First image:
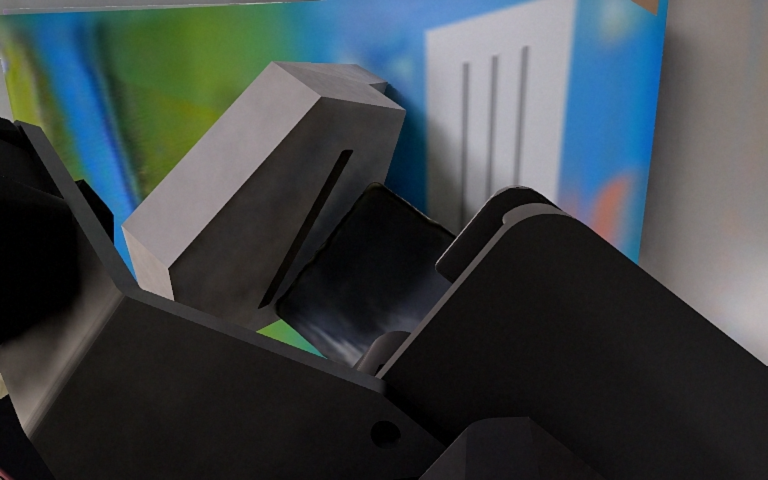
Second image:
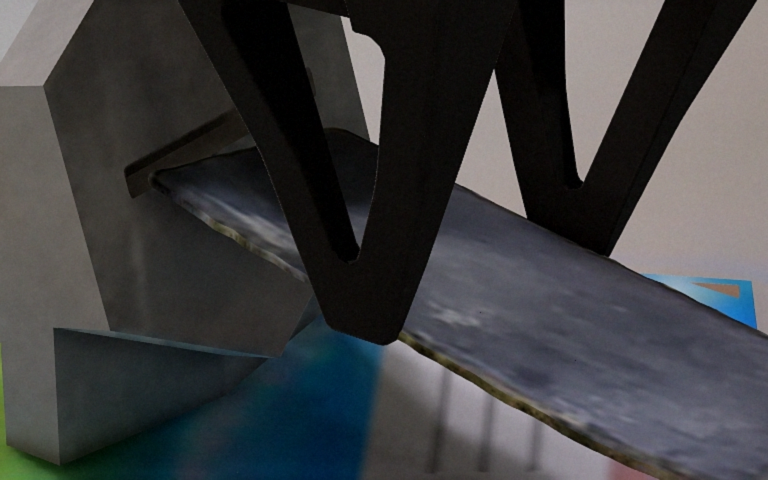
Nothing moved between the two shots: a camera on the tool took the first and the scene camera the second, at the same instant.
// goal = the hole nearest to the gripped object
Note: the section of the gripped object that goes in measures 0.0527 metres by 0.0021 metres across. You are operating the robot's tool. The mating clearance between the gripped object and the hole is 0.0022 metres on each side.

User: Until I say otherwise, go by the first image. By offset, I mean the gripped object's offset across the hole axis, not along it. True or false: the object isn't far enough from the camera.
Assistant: False

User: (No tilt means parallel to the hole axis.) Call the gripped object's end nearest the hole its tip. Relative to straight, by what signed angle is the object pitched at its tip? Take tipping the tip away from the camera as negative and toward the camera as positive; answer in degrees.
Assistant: +21°
